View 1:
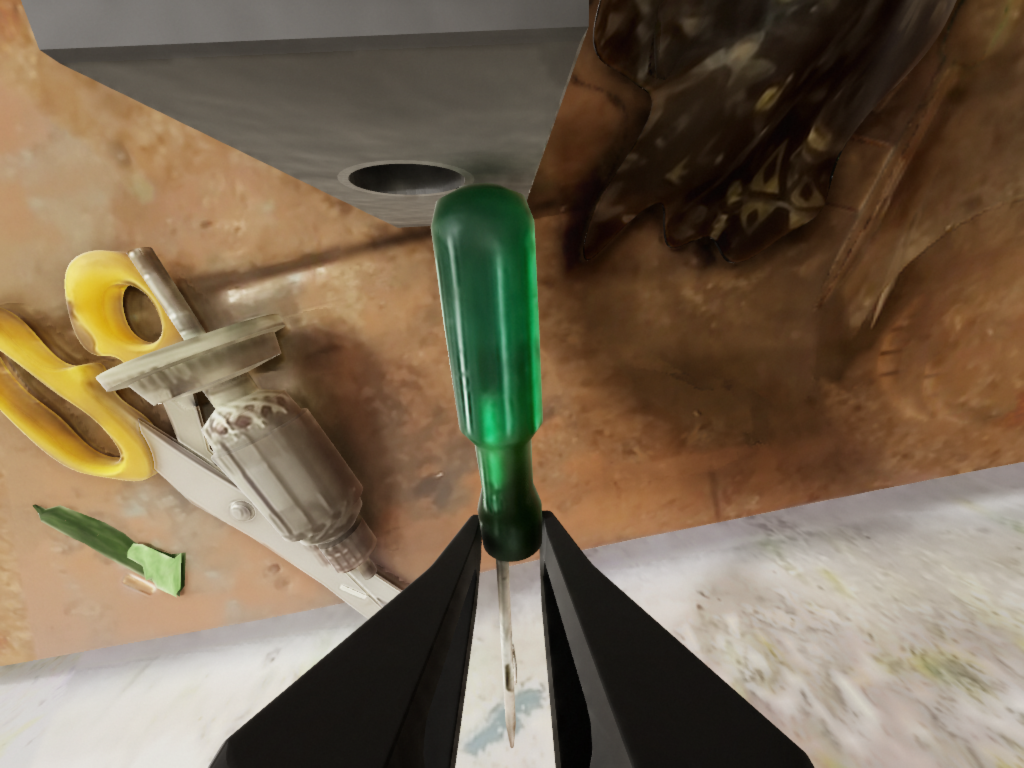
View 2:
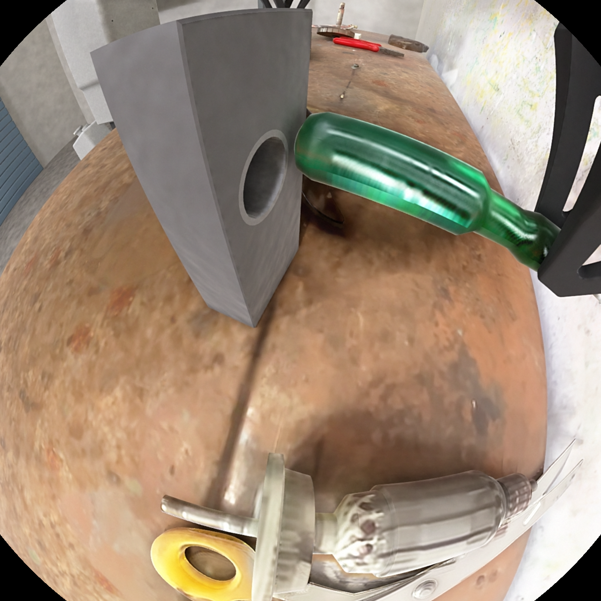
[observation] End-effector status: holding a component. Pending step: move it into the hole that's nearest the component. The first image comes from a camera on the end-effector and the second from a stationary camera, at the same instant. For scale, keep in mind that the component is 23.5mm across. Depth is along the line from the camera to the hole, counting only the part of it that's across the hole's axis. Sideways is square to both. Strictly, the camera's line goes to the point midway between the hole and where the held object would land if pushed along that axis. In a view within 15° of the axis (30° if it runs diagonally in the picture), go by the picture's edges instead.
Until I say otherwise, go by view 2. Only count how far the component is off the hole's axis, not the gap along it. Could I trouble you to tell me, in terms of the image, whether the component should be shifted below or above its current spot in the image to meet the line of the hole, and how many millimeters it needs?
Below, 14 mm
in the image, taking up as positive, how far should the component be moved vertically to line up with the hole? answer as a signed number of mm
-14 mm
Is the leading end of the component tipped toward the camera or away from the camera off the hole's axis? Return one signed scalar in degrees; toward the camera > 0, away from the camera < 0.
1
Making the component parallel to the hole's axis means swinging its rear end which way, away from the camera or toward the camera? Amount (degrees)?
1 degree toward
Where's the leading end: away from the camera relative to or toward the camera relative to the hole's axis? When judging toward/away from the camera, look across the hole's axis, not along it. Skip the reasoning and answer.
Away
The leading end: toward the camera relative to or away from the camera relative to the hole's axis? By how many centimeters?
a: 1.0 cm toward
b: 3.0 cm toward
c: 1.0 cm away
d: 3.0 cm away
c
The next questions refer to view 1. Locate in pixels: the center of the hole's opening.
x=409, y=181
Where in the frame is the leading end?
x=479, y=186
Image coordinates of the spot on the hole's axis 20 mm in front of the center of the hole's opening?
x=420, y=270
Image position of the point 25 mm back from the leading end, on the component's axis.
x=489, y=301
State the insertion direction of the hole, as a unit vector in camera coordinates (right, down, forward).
[-0.05, -0.95, -0.30]
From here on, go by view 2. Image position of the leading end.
x=298, y=140
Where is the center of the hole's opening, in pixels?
x=266, y=178
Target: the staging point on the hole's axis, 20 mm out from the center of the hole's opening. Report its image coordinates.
x=329, y=196
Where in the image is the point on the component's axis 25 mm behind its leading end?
x=374, y=161
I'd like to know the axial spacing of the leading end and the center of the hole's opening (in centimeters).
0.3
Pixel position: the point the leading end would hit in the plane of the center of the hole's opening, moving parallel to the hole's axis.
x=290, y=138
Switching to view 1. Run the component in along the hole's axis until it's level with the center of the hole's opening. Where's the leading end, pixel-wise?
x=478, y=170
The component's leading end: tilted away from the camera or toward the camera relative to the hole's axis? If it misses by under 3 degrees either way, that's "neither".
neither
